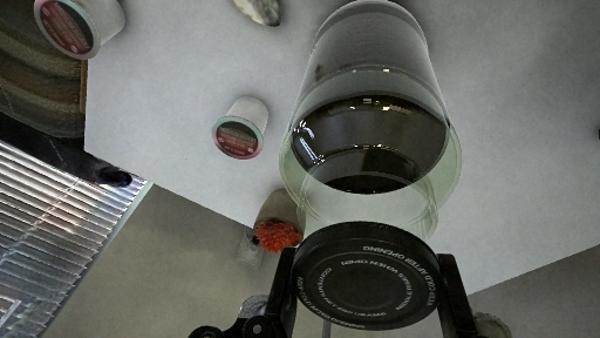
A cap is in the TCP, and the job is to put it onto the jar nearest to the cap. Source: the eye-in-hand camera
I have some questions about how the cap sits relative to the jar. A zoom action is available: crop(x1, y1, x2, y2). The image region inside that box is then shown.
crop(200, 38, 500, 338)
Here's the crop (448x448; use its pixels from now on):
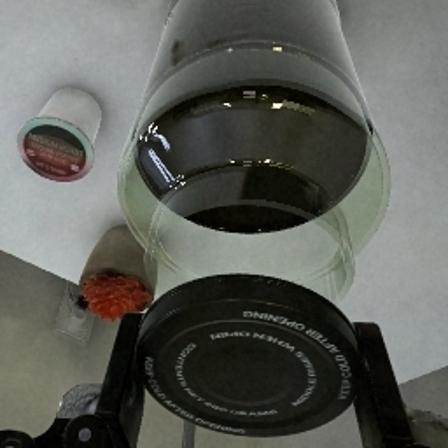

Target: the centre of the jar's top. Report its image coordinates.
(244, 274)

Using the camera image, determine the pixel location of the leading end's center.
(243, 351)

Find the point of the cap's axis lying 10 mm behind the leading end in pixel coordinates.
(243, 379)

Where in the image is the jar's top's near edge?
(245, 197)

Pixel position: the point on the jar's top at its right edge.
(355, 279)

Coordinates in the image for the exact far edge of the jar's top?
(244, 331)

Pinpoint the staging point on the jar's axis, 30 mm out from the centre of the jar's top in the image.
(243, 370)

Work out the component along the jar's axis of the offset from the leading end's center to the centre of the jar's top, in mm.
10.3

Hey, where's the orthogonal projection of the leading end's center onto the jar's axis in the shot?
(244, 303)

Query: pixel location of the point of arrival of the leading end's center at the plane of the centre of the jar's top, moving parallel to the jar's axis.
(243, 322)

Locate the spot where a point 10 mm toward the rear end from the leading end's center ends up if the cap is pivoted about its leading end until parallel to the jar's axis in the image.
(243, 381)

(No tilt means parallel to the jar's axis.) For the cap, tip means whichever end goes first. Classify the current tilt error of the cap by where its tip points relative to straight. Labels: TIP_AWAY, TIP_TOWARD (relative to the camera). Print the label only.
TIP_AWAY

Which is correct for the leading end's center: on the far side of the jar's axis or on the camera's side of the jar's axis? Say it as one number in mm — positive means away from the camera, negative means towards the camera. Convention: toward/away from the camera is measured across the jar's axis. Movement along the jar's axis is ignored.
25.3

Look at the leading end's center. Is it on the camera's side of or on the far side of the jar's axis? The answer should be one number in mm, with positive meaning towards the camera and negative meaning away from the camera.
-25.3
